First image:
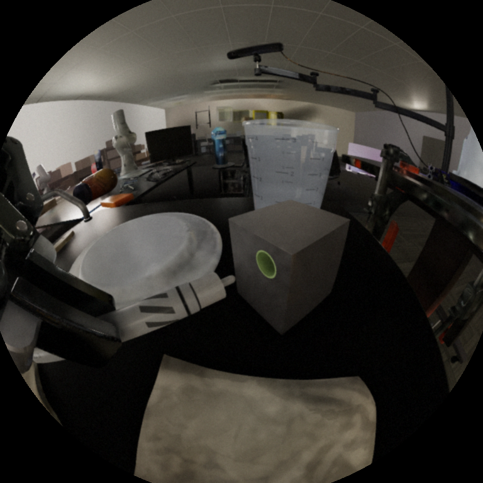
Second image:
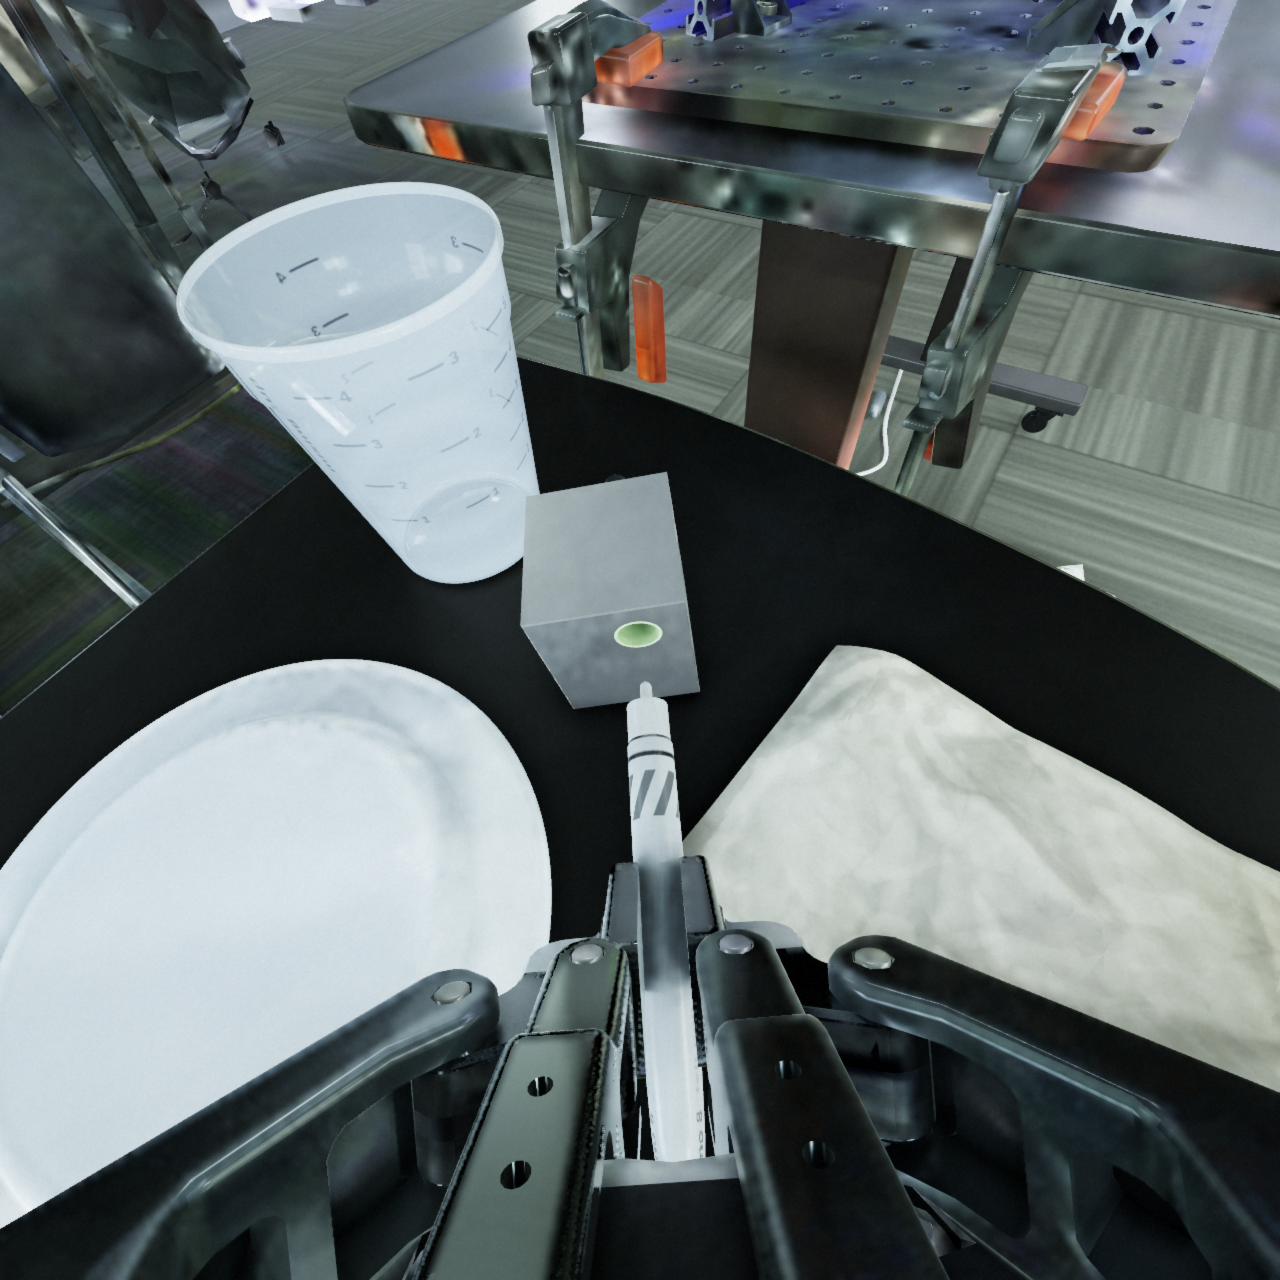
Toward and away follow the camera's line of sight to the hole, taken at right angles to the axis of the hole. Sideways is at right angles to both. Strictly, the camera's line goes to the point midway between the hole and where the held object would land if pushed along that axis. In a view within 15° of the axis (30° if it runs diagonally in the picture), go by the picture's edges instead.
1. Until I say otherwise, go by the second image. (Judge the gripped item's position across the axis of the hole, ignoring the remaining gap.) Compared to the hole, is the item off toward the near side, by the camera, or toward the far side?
Toward the near side, 2.8 mm.
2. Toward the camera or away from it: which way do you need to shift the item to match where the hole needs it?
Away
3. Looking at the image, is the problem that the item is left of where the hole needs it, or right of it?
It's right of it.
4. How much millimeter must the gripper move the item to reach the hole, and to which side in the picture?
0.9 mm to the left
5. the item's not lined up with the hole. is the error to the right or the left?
to the right
